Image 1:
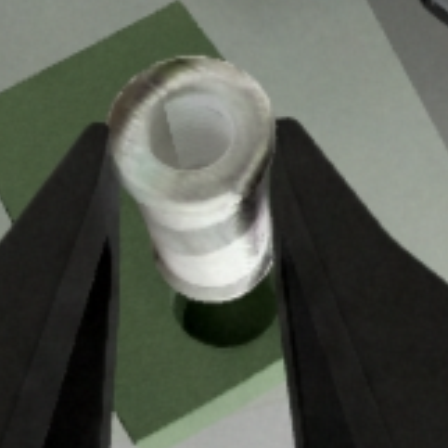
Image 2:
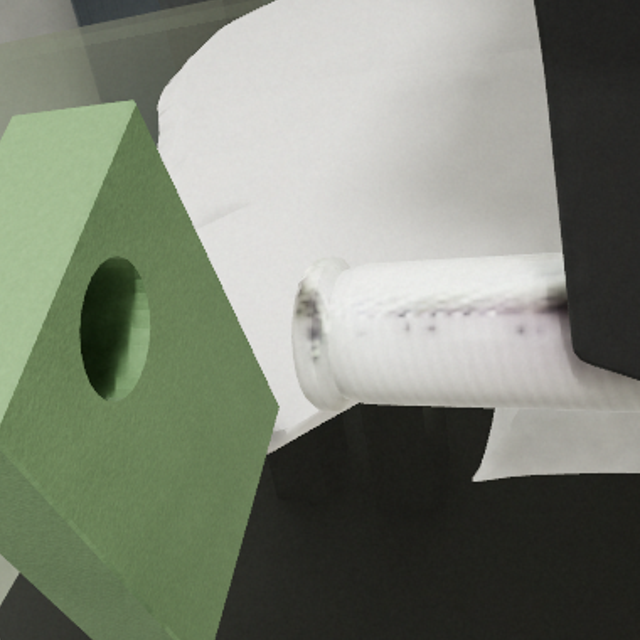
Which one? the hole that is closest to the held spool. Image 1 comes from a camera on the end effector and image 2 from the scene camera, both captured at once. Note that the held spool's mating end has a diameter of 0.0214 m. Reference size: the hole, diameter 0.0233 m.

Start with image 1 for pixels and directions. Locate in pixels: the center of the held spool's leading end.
(214, 244)
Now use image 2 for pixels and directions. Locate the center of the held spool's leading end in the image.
(317, 334)
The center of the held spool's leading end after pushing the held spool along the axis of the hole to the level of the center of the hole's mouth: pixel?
(115, 329)
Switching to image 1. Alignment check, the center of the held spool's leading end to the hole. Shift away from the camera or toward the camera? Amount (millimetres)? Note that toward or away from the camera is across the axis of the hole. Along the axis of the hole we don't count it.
0 mm
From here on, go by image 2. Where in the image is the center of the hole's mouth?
(117, 329)
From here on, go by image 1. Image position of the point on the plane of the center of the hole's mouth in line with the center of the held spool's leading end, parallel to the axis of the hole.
(227, 295)
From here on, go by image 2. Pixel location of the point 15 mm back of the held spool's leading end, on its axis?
(430, 332)
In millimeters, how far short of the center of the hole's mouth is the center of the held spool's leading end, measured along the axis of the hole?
32 mm
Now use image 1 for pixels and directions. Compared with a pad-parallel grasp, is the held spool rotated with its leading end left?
No
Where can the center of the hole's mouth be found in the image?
(225, 295)
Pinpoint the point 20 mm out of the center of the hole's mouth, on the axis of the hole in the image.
(217, 265)
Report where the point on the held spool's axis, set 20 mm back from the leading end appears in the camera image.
(204, 207)
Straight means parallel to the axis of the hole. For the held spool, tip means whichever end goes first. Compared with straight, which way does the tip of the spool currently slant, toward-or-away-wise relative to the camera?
Away from the camera
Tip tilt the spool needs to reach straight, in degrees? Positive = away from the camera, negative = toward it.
-4°
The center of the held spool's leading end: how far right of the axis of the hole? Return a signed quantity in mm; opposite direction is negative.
0
